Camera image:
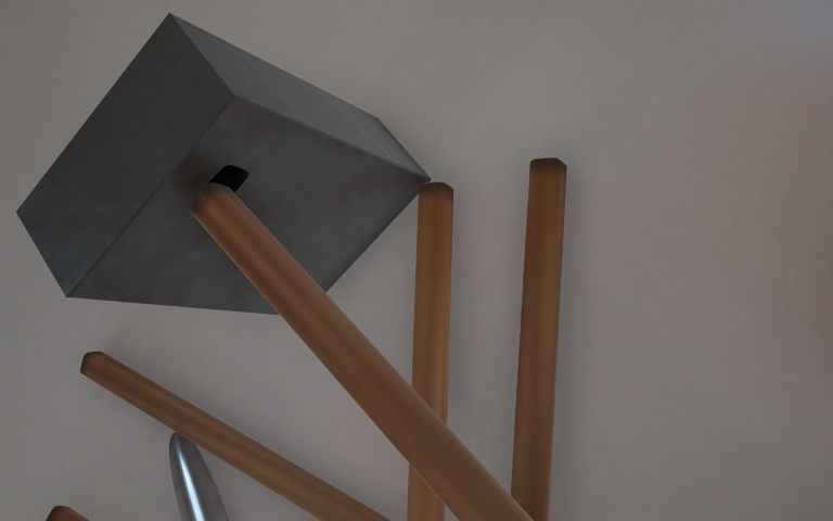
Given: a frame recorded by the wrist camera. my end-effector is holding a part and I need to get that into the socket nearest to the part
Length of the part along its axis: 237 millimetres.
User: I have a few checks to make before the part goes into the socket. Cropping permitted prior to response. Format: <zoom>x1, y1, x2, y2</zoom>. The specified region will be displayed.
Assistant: <zoom>90, 100, 280, 290</zoom>
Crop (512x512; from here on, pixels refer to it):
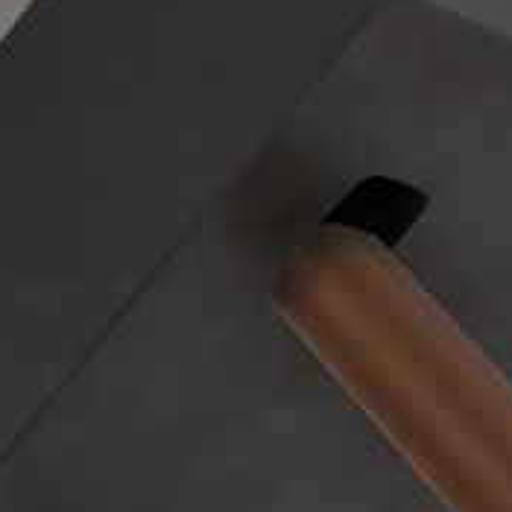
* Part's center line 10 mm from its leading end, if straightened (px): (389, 361)
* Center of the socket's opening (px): (367, 223)
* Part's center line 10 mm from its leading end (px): (399, 354)
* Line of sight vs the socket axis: 56°
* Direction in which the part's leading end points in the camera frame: [-0.65, -0.66, 0.38]
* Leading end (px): (318, 263)
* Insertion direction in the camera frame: [-0.59, -0.71, 0.39]
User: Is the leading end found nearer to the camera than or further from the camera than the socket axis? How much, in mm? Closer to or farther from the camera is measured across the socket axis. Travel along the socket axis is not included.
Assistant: 2.7 mm nearer
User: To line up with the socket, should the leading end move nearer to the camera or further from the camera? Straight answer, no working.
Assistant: Further
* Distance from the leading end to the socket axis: 5.2 mm
